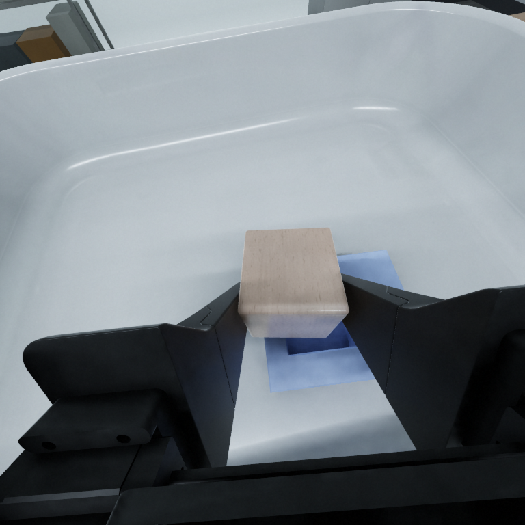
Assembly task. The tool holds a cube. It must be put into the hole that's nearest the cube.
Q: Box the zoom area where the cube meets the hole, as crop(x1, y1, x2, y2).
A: crop(150, 180, 400, 430)
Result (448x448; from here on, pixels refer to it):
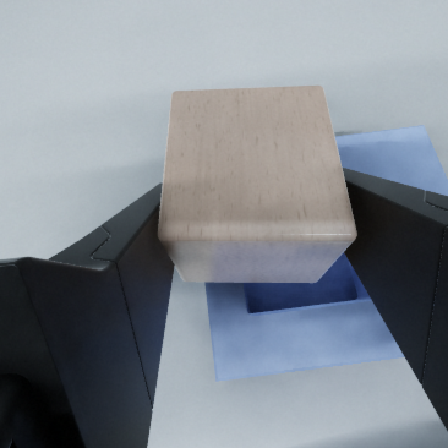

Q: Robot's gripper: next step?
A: Swing the cube's rear end 9.0° down in the image, pivoting on its leading end. Turn it 7.5° counterclockwise, as seen from its rear end. Shift the cube 21.7 mm right and 4.8 mm down in the image. Then guide it straight in.

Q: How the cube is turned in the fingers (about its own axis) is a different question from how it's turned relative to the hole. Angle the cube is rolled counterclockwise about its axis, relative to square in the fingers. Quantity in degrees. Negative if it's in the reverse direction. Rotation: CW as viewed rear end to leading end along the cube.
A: -6.0

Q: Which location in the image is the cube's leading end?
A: (245, 217)

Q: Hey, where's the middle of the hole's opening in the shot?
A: (300, 236)

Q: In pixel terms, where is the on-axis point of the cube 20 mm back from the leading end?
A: (247, 193)

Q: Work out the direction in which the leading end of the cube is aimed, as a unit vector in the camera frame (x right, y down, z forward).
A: [0.08, 0.55, 0.83]

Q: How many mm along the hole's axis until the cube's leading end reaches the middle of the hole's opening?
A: 12.4 mm

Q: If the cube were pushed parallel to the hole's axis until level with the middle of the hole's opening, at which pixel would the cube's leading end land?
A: (243, 224)

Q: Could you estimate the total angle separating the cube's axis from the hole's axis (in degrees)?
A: 9.1°
